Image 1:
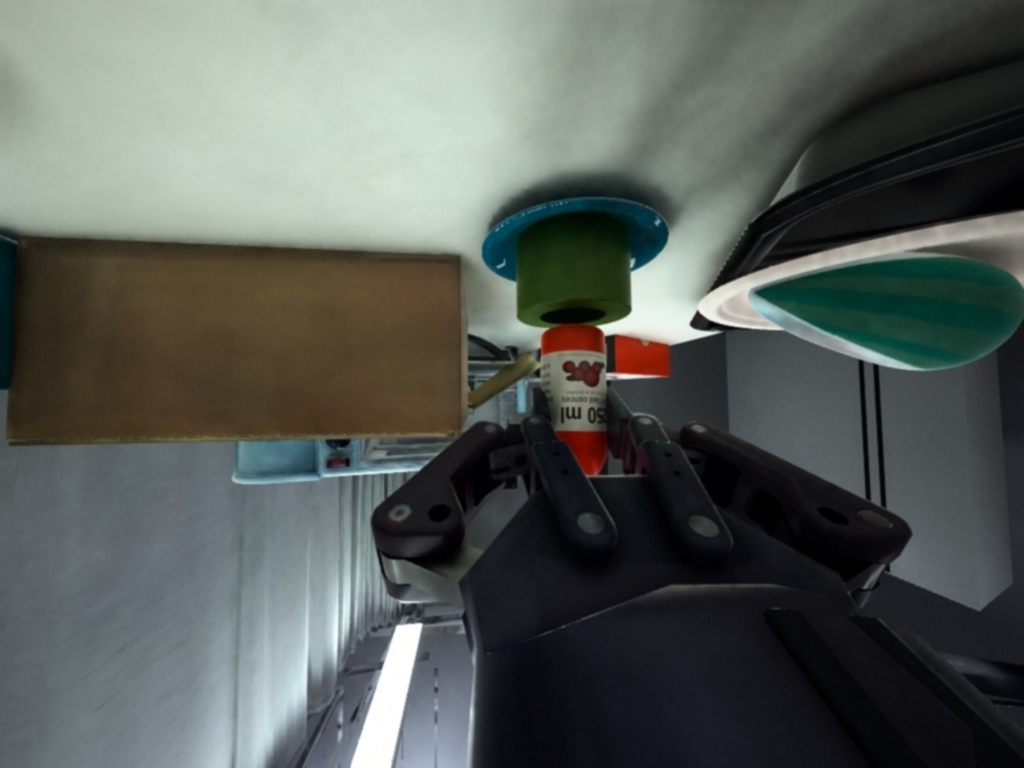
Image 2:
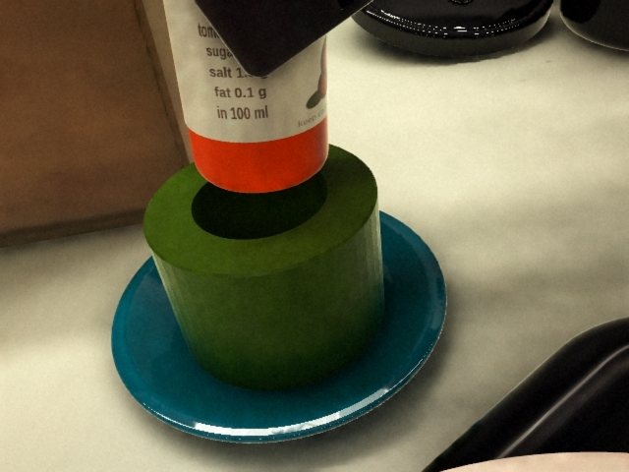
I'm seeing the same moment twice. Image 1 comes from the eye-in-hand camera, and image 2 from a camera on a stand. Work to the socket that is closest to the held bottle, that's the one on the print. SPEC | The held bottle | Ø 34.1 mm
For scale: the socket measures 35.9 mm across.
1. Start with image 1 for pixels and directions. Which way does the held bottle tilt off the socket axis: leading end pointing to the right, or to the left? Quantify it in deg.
0.5 degrees right
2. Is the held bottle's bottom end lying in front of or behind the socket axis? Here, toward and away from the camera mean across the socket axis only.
In front
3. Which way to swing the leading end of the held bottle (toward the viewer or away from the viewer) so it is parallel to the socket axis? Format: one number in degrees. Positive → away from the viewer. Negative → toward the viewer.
-5.5
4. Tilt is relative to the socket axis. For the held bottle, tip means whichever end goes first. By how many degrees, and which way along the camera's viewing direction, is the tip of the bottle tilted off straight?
5.5° away from the camera
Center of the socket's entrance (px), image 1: x=572, y=316
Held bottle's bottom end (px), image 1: x=572, y=331
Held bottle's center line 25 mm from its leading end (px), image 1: x=572, y=377
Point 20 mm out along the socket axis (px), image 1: x=572, y=353
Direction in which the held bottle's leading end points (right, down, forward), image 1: [0.02, -0.99, 0.13]
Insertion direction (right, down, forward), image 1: [-0.01, -1.00, 0.04]
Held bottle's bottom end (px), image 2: x=262, y=164
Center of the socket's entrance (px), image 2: x=259, y=196
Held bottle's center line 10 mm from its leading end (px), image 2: x=258, y=127
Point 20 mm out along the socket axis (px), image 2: x=244, y=127
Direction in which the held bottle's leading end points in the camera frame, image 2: [0.04, 0.81, 0.58]
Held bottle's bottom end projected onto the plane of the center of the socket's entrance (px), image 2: x=268, y=192
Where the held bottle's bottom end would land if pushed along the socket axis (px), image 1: x=572, y=315
